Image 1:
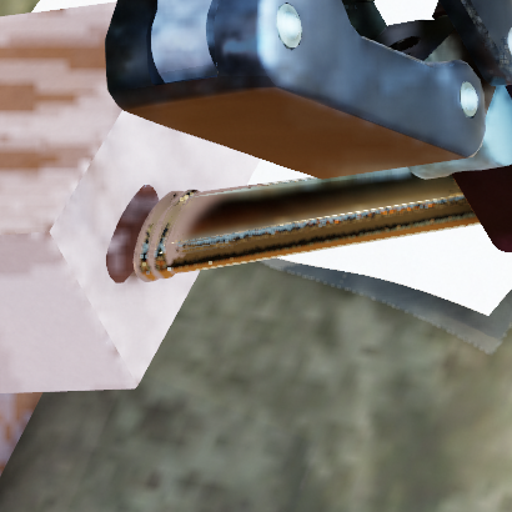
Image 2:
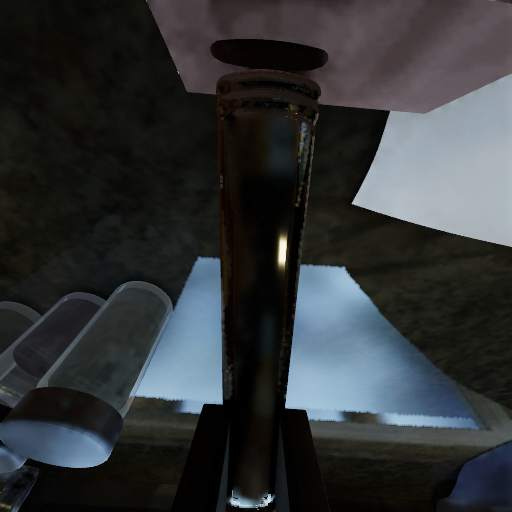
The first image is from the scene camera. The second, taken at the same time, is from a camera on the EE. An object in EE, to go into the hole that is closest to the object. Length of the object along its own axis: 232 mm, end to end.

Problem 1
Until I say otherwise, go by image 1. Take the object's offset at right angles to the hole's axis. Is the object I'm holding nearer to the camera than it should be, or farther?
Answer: It's farther than it should be.
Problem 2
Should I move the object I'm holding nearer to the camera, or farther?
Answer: I should move it nearer.
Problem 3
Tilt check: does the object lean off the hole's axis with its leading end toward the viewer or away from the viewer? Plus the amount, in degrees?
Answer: away, 2.4°
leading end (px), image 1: (150, 238)
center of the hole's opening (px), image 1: (133, 233)
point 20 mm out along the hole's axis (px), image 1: (226, 227)
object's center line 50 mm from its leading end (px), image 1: (383, 203)
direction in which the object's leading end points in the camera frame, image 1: [-0.79, 0.11, 0.60]
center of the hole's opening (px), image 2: (269, 56)
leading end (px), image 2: (269, 76)
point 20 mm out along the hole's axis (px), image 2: (263, 165)
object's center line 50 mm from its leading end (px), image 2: (258, 313)
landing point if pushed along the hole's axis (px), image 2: (270, 61)
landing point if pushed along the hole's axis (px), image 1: (138, 239)
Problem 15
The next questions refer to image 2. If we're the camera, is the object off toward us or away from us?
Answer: away from us
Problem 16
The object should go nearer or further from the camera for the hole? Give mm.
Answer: Nearer, 1.7 mm.
